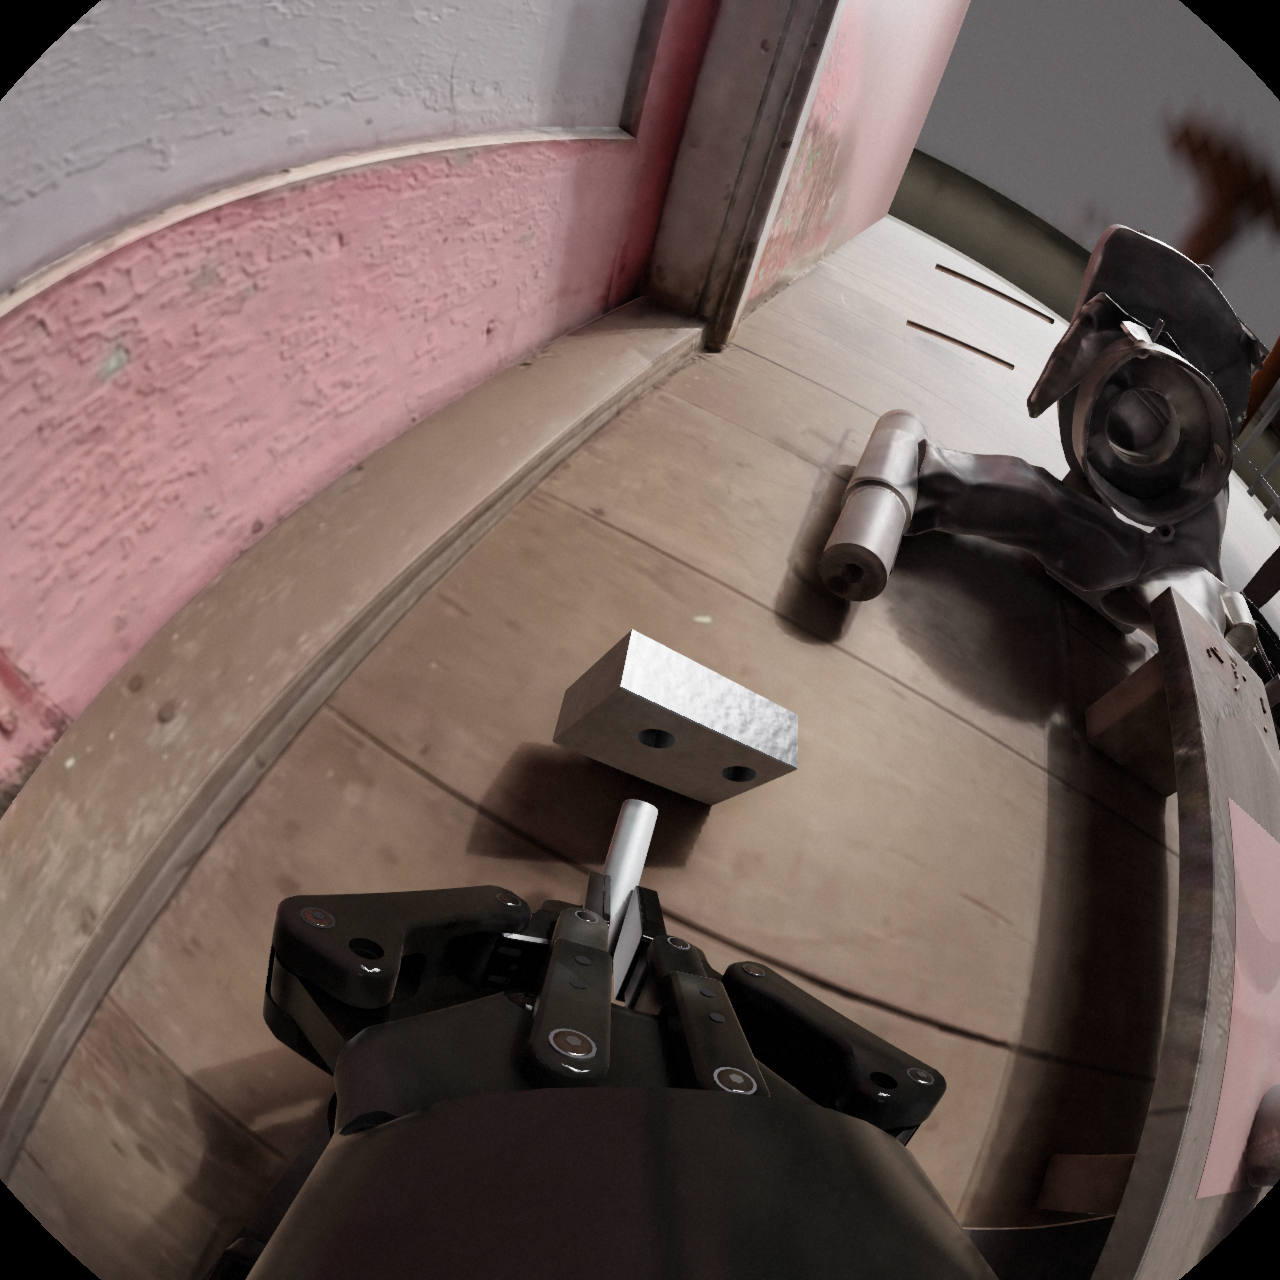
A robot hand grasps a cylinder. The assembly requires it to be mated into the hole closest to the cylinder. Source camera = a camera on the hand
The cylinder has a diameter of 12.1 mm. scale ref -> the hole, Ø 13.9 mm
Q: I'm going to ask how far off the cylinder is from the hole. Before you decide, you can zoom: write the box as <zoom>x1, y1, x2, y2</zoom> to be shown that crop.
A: <zoom>510, 690, 770, 950</zoom>
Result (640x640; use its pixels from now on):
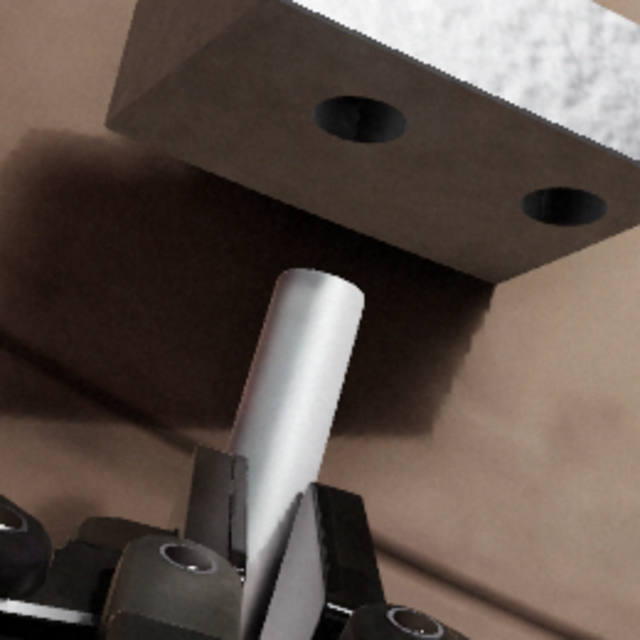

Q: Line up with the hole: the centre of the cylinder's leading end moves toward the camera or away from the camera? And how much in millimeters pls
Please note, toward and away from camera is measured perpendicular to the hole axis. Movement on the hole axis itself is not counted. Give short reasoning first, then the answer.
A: Leading end at (321, 287), hole at (360, 120)
Gap along the axis ≈ 26.8 mm
Pushed straight in, it lands at (349, 118)
Its miss has a component of 0.4 px toward the camera
Scale that way ≈ 3.26 px/mm
Offset = 0.4 / 3.26 = 0.1 mm
Final answer: 0.1 mm away

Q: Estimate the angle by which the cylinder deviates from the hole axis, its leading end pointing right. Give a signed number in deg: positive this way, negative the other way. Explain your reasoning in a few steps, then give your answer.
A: Leading end at (321, 287)
30 mm back along its center line: (262, 492)
If it were straight, that would be at (287, 497)
The difference has a component of 24.6 px left
At about 7.83 px/mm, that's 24.6 / 7.83 = 3.1 mm
Its rear end leans asin(3.1 / 30) = 6° that way, so its leading end points right
Final answer: 6

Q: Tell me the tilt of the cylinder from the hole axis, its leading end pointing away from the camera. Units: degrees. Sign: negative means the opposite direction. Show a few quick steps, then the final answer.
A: Leading end at (321, 287)
30 mm back along its center line: (262, 492)
If it were straight, that would be at (287, 497)
The difference has a component of 0.3 px away from the camera
At about 1.7 px/mm, that's 0.3 / 1.7 = 0.2 mm
Its rear end leans asin(0.2 / 30) = 0° that way
Final answer: 0

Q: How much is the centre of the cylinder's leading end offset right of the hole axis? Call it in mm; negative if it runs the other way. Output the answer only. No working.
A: -1.6
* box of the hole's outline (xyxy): [313, 96, 407, 143]
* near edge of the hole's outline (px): (364, 96)
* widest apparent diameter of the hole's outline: 96 px
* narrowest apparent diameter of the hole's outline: 45 px
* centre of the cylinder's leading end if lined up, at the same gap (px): (333, 289)
